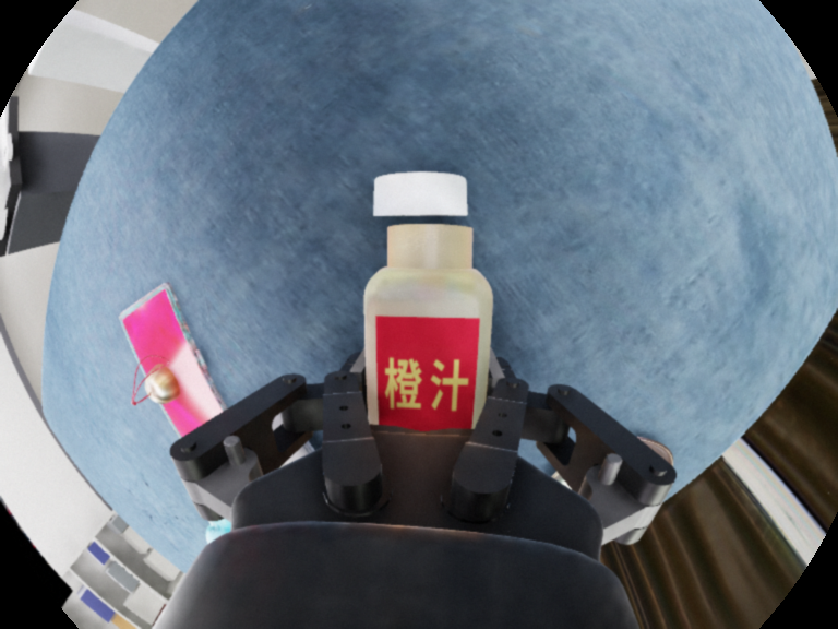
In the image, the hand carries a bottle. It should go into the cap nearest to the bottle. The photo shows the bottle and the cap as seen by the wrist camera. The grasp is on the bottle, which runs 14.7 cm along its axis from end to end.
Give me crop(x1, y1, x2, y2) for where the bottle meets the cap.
crop(280, 120, 600, 440)
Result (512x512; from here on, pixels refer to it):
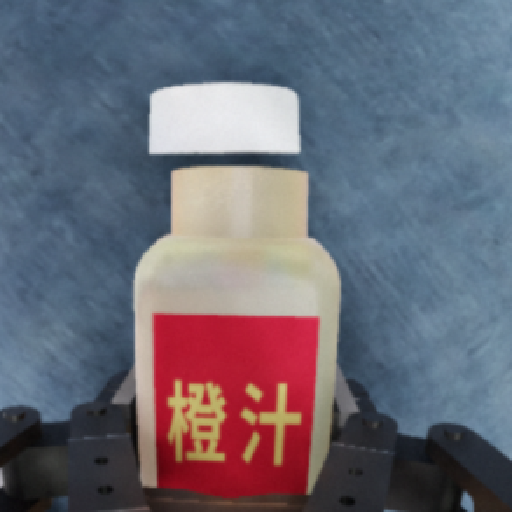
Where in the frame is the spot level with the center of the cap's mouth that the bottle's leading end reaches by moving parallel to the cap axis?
[239, 152]
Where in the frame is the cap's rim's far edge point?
[225, 152]
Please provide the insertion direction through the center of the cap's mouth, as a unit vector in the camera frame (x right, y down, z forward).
[-0.01, -0.95, -0.30]
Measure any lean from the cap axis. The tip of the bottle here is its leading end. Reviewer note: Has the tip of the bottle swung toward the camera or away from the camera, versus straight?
The tip has swung 7° away from the camera.
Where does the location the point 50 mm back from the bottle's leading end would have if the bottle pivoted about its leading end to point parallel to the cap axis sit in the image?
[239, 354]
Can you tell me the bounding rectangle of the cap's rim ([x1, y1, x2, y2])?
[157, 151, 291, 153]
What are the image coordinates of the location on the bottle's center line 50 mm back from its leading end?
[236, 361]
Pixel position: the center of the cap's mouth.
[224, 152]
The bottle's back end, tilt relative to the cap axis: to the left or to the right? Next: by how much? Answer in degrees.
Left, 1°
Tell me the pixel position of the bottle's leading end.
[239, 172]
